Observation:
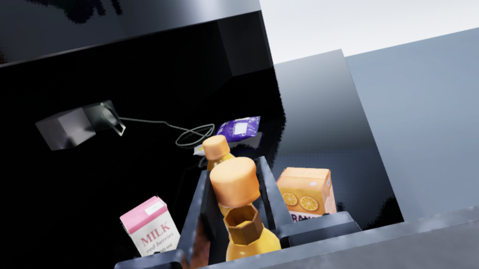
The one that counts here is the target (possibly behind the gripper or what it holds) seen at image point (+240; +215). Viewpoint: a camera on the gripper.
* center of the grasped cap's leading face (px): [239, 192]
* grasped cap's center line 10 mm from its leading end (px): [235, 179]
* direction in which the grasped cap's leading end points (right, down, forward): [0.27, 0.90, 0.35]
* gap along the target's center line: 21.3 mm
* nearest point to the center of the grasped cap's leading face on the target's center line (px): [231, 190]
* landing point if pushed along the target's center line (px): [248, 217]
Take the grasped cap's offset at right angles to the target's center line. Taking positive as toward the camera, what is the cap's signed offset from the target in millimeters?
+5.2 mm
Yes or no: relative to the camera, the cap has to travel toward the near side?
No
